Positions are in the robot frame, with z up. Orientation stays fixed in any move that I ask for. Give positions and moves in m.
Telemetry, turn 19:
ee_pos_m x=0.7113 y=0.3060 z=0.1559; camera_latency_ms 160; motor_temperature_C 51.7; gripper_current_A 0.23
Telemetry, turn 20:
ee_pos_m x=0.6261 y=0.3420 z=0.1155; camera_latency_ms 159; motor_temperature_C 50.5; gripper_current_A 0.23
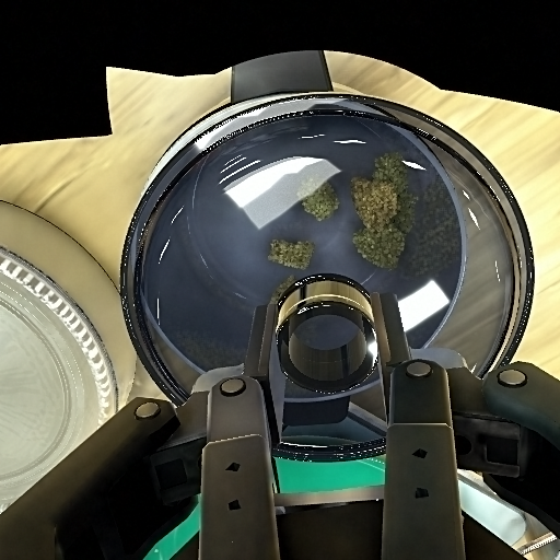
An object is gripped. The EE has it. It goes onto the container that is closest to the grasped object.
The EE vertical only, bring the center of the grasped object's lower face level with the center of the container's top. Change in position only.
x=0.0000 y=0.0000 z=-0.0414

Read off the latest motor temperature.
50.5 C
